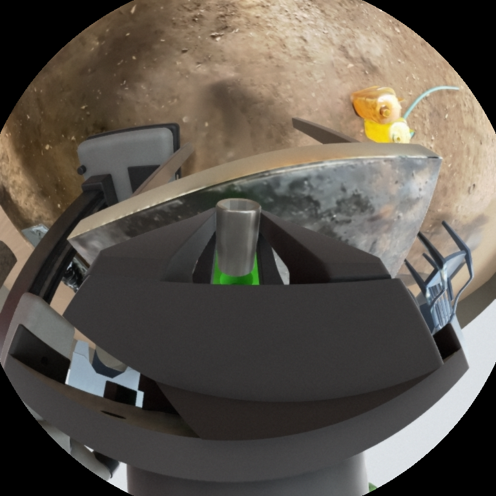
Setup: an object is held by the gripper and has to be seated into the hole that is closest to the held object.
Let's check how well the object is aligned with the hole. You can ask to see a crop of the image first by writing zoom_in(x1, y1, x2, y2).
zoom_in(180, 210, 340, 370)
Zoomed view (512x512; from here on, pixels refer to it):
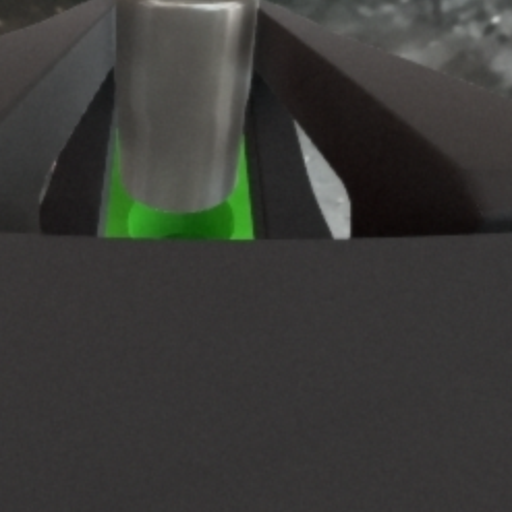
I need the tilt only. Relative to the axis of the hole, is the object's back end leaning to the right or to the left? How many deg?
Right, 3.2°
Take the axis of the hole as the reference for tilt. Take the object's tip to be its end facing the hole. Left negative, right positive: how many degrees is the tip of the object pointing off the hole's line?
-3.2°
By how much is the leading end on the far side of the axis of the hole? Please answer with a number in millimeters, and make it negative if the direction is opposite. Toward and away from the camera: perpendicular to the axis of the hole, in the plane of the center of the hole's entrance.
-8.1
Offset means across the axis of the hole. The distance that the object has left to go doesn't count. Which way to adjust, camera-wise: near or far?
Far.
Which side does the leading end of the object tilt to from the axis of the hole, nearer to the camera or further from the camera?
Nearer
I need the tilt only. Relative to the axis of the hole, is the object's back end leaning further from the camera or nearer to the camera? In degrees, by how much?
Further, 14.6°
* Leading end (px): (178, 178)
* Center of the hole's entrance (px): (181, 221)
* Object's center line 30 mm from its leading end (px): (185, 28)
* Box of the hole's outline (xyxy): [127, 179, 234, 266]
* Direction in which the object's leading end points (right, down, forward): [-0.07, 0.86, 0.51]
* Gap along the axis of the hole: 25.3 mm
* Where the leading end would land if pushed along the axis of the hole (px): (180, 250)
